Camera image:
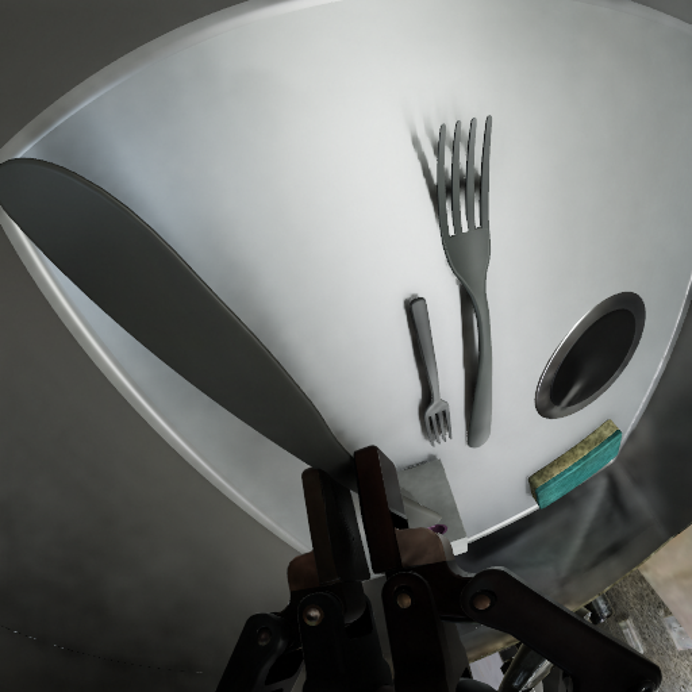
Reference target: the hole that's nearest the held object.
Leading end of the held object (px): (429, 524)
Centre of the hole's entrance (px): (426, 533)
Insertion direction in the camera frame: [0.29, 0.72, 0.63]
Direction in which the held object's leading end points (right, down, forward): [0.43, 0.59, 0.69]
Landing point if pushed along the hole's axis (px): (429, 524)
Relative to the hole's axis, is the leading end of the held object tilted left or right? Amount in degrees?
Right, 10.3°
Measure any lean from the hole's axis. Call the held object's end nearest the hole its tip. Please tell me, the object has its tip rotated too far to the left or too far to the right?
Too far to the right.
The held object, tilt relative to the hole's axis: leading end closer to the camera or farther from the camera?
Farther
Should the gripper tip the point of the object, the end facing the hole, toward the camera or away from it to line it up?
Toward the camera
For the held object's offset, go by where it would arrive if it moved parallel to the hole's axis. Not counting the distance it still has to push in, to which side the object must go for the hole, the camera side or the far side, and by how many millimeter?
To the camera side, 4.8 mm.
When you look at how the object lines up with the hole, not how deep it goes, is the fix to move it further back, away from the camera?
No
